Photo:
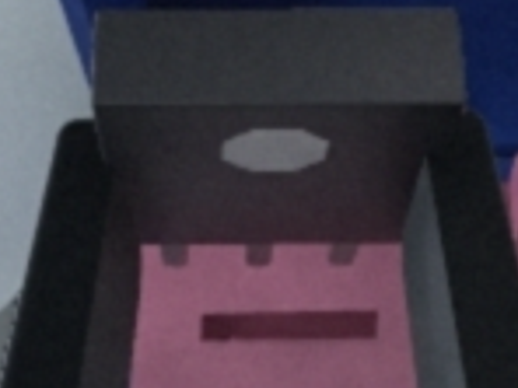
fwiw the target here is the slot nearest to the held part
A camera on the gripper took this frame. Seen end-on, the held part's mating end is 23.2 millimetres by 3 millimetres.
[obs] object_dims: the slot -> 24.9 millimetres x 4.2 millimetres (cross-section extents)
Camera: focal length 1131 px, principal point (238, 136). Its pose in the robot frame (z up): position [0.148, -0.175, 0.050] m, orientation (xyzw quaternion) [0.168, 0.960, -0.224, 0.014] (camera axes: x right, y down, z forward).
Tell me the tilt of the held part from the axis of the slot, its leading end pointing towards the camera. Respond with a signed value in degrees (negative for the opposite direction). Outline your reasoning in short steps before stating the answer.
Leading end at (257, 263)
50 mm back along its center line: (276, 78)
If it were straight, that would be at (205, 72)
The difference has a component of 20.5 px towards the camera
At about 10.39 px/mm, that's 20.5 / 10.39 = 2.0 mm
Its back end leans asin(2.0 / 50) = 2° that way, so its leading end points away from the camera
Answer: -2
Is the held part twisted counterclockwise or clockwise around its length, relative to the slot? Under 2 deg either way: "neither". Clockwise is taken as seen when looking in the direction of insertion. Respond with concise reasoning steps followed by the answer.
Across its leading end, its midline runs from (169, 263) to (344, 262)
Matched to the slot, that would run from (169, 262) to (344, 264)
So it's rolled about 1° counterclockwise
Answer: neither
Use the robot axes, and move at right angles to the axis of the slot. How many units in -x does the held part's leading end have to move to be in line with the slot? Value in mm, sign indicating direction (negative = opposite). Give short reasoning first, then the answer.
Move right ≈ 2.1 mm, along [-0.99, 0.10, 0.00]
Move away from the camera ≈ -2.8 mm, along [-0.10, -0.99, 0.00]
x: 2.1 × -0.99 + -2.8 × -0.1 = -1.8 mm
Answer: 1.8
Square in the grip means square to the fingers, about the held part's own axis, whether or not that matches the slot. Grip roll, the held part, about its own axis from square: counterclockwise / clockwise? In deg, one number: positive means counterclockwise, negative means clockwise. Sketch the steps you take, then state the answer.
Across its leading end, its midline runs from (169, 263) to (344, 262)
Square in the fingers, that would run from (169, 262) to (344, 264)
So it's rolled about 1° counterclockwise
Answer: 1
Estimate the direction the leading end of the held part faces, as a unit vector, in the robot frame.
[0.11, -0.05, -0.99]
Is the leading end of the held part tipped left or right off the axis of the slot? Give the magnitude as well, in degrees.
left, 6 deg
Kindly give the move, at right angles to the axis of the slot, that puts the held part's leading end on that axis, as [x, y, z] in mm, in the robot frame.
[-1.8, 3.0, 0.0]
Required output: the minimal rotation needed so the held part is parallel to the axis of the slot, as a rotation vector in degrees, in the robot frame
[3, 6, 0]
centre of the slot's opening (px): (288, 325)
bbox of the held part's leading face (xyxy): [169, 255, 344, 271]
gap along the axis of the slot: 20.5 mm
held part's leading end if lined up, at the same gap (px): (278, 280)
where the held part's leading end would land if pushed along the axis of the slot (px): (269, 310)
